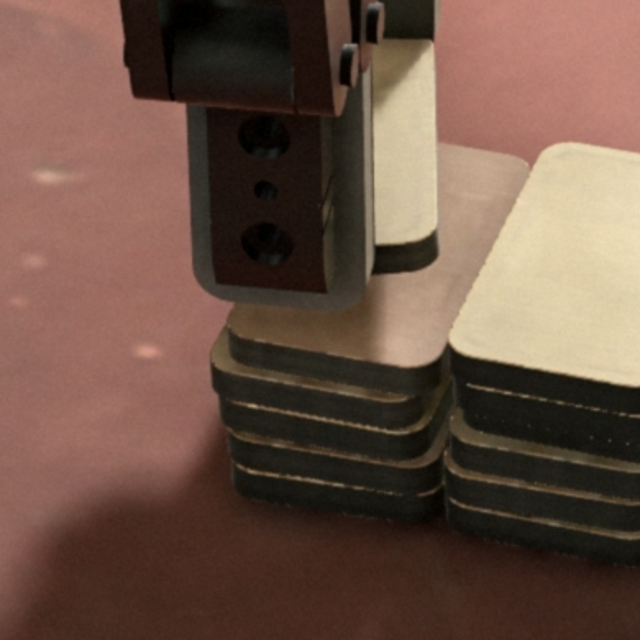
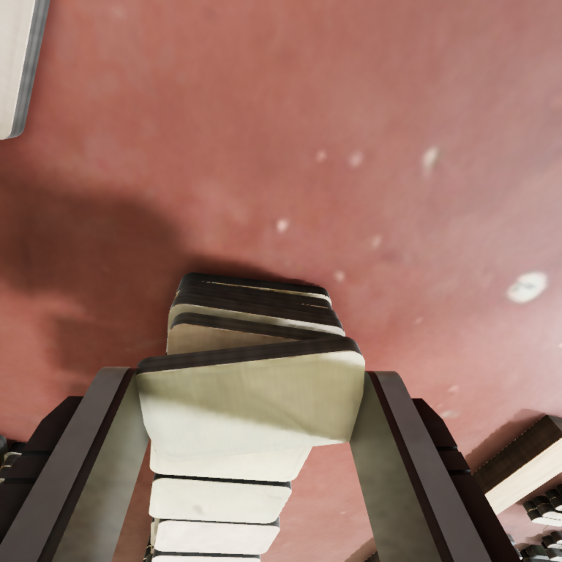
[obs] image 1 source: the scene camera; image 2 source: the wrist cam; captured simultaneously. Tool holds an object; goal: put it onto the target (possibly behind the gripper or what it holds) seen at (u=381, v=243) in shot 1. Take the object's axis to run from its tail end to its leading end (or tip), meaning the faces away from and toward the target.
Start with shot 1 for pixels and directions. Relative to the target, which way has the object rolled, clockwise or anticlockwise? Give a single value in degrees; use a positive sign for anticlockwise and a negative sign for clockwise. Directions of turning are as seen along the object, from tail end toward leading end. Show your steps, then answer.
Across its leading end, its midline runs from (217, 177) to (438, 162)
Matched to the target, that would run from (223, 157) to (433, 182)
So it's rolled about 18° anticlockwise
Answer: 18
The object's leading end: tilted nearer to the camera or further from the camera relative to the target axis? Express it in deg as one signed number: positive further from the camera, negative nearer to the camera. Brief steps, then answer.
If it were straight, the object would be seen about 54° from end-on
It's seen about 55° from end-on
Its tail end leans 55 - 54 = 1° further from the camera, so its leading end points nearer to the camera
Answer: -1
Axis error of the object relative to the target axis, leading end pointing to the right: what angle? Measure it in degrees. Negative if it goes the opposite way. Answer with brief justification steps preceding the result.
Leading end at (327, 169)
10 mm back along its center line: (320, 106)
If it were straight, that would be at (325, 106)
The difference has a component of 5.0 px to the left
At about 7.82 px/mm, that's 5.0 / 7.82 = 0.6 mm
Its tail end leans asin(0.6 / 10) = 3° that way, so its leading end points to the right
Answer: 3
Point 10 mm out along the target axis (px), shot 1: (380, 181)
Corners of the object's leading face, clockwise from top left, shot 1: (220, 73), (435, 58), (440, 271), (213, 287)
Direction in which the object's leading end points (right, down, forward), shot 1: [0.10, 0.82, 0.56]
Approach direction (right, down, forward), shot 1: [0.03, 0.82, 0.57]
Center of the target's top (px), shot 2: (256, 374)
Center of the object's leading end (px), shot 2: (254, 394)
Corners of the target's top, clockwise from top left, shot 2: (167, 321), (357, 347), (323, 416), (162, 400)
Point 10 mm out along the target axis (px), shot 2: (255, 406)
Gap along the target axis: 11.7 mm
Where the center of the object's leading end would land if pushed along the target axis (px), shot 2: (254, 357)
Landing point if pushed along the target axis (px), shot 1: (329, 242)
